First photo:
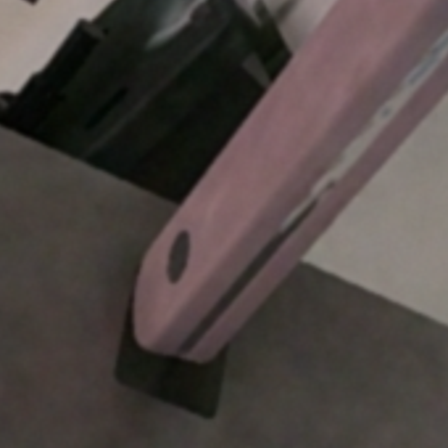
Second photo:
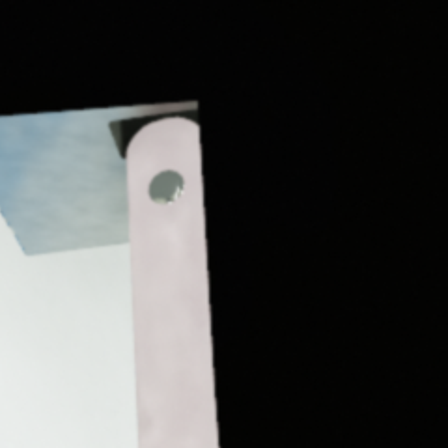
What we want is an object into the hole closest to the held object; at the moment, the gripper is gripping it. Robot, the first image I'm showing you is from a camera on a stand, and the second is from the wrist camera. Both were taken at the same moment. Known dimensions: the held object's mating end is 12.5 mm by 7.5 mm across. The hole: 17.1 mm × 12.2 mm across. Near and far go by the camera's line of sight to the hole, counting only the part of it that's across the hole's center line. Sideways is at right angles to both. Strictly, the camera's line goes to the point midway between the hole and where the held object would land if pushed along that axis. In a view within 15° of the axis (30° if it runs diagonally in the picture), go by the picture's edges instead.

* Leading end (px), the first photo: (162, 324)
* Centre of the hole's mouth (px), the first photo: (177, 335)
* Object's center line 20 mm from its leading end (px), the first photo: (247, 220)
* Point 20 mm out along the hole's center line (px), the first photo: (264, 231)
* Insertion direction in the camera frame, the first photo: [-0.44, 0.60, 0.67]
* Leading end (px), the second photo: (170, 128)
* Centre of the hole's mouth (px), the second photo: (169, 133)
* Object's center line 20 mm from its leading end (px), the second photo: (178, 247)
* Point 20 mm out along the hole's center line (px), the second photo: (178, 251)
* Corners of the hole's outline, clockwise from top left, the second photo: (106, 121), (220, 105), (229, 146), (121, 160)
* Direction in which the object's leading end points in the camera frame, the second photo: [-0.06, -0.86, 0.51]
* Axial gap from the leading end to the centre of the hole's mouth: 0 mm
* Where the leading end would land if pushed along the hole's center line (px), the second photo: (170, 127)
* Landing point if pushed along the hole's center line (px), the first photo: (161, 325)
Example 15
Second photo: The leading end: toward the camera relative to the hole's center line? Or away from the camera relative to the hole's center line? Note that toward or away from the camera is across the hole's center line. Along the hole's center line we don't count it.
Toward
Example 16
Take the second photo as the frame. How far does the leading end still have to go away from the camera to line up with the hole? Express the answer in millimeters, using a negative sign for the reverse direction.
2
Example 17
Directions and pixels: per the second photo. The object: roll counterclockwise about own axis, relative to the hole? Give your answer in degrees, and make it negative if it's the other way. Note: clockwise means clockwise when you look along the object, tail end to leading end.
12
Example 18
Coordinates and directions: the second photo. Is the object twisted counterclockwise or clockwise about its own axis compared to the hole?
Counterclockwise
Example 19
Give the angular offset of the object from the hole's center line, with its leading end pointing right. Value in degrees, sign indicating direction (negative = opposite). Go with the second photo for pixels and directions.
1
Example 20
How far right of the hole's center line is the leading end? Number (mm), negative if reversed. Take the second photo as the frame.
0
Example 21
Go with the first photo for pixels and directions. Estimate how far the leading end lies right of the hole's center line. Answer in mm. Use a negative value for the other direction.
-2
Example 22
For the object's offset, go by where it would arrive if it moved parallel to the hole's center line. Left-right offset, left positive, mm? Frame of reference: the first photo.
2 mm
